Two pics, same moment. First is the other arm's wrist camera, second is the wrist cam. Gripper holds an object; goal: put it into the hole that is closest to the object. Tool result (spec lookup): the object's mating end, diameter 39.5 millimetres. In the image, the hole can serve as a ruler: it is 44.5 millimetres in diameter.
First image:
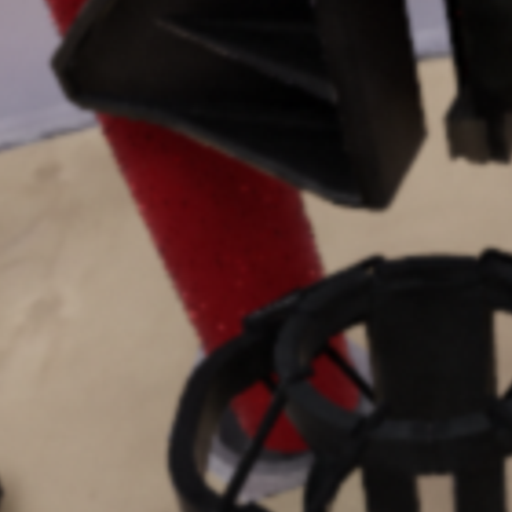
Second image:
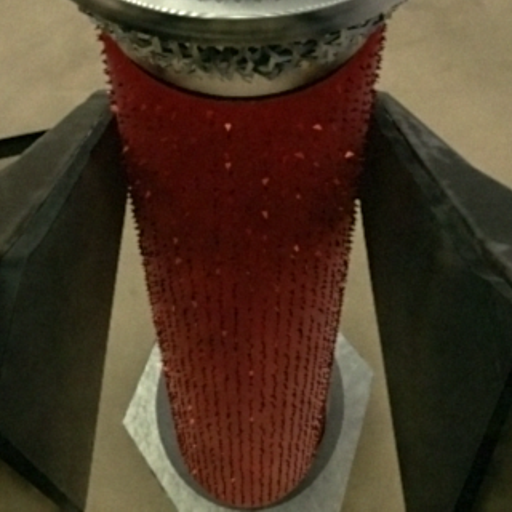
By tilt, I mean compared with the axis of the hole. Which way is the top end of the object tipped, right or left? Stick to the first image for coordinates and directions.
It's tipped left.
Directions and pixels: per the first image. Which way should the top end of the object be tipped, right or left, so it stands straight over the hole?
It should be tipped right.
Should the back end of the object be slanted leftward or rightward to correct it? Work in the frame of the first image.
It should be slanted rightward.
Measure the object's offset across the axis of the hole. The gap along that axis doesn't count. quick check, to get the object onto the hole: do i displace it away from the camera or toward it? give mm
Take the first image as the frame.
away from the camera, 4.6 mm
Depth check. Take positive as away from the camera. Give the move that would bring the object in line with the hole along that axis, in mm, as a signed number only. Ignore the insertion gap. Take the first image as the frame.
+4.6
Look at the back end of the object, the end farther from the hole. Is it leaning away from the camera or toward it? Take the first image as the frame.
Away
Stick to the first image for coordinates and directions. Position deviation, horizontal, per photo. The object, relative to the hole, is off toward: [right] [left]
Right
